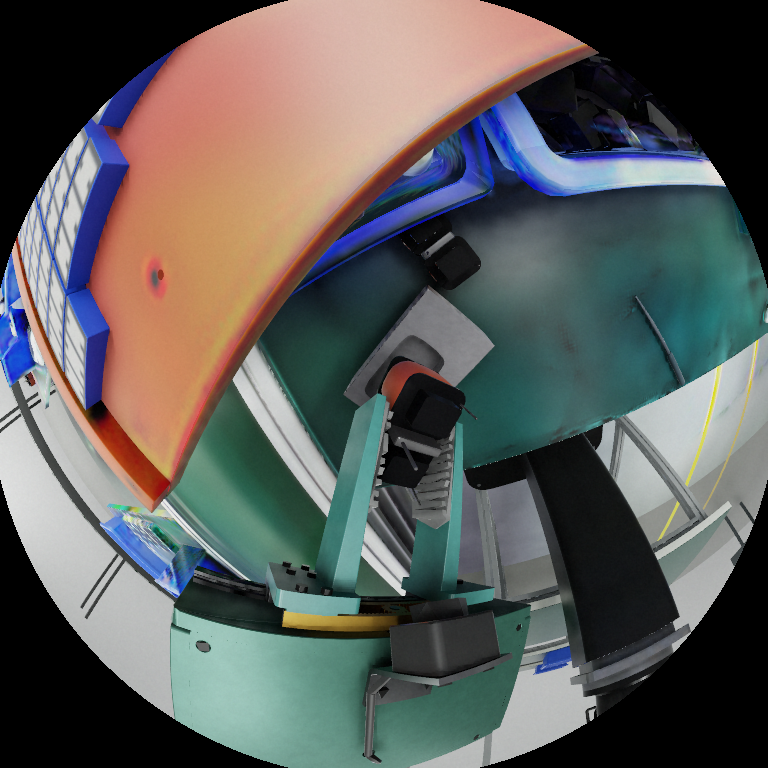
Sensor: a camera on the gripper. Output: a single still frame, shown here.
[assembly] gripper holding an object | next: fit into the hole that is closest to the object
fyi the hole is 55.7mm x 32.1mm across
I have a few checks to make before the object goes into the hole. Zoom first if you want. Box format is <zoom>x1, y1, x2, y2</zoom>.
<zoom>320, 290, 550, 520</zoom>
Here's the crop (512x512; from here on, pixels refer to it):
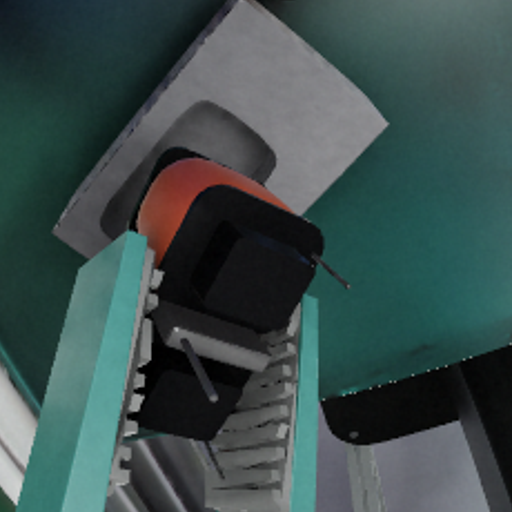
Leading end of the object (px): [171, 263]
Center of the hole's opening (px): [185, 193]
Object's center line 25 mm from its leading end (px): [203, 315]
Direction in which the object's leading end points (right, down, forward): [-0.21, -0.34, 0.92]
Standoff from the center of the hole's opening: 41.2 mm
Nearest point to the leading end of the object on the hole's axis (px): [171, 264]
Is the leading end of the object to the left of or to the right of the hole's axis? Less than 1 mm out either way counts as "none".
none
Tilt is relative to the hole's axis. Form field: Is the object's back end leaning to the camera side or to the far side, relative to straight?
The back end leans 8° to the camera side.
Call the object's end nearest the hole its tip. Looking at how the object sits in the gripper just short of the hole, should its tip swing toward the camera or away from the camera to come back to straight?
Its tip should swing 8° toward the camera.
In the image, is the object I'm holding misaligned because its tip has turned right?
No
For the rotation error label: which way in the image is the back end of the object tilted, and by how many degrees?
Right, 19°
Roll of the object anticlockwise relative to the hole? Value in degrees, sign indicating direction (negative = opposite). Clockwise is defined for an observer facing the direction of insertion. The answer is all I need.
10
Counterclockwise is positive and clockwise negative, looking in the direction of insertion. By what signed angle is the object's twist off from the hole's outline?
+10°
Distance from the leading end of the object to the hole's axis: 0.1 mm
